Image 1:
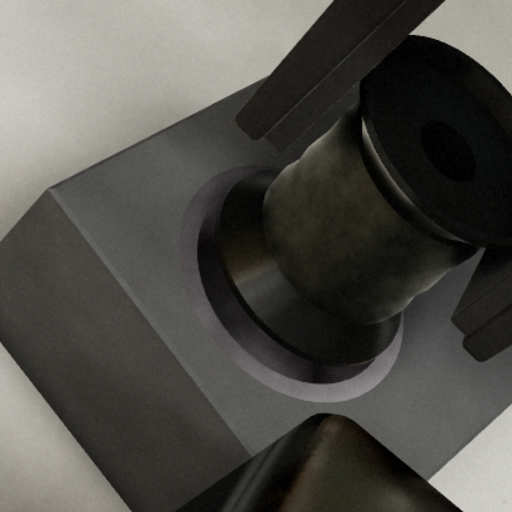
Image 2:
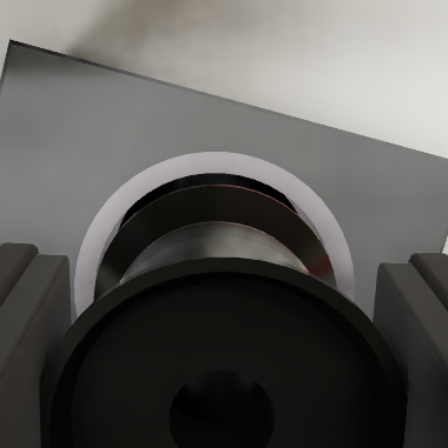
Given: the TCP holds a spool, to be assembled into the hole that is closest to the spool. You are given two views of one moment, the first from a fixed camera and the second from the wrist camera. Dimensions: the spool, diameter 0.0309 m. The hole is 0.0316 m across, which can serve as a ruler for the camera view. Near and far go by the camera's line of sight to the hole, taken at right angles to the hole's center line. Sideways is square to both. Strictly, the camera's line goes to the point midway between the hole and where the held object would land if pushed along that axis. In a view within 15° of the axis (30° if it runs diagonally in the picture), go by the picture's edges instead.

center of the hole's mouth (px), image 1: [296, 281]
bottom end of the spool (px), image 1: [309, 269]
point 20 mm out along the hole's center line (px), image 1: [376, 215]
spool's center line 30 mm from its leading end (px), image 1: [443, 155]
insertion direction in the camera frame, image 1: [-0.61, 0.38, 0.70]
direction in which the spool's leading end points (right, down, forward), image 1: [-0.64, 0.43, 0.64]
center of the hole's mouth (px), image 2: [214, 291]
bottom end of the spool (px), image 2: [215, 302]
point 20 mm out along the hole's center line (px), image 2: [218, 335]
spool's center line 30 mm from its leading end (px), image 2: [221, 414]
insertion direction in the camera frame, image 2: [0.00, -0.12, 0.99]
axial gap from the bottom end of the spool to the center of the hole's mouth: 2.9 mm
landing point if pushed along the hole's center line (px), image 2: [214, 297]
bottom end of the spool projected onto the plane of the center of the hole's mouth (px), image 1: [298, 277]

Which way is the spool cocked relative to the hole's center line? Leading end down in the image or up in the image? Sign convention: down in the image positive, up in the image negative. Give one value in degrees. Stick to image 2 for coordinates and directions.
-5

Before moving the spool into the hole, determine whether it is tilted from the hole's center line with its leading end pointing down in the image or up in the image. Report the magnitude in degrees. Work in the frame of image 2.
up, 5°

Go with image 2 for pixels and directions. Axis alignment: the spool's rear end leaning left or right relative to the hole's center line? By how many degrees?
0°

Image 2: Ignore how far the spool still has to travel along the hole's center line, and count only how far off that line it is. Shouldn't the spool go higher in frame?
Yes

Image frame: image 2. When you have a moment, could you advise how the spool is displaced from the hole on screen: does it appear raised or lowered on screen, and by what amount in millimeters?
Lowered, 0.8 mm

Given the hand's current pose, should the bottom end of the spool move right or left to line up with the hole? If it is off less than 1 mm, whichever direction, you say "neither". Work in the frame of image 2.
neither

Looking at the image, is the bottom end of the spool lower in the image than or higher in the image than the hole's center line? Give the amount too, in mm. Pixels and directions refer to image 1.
higher, 0.2 mm
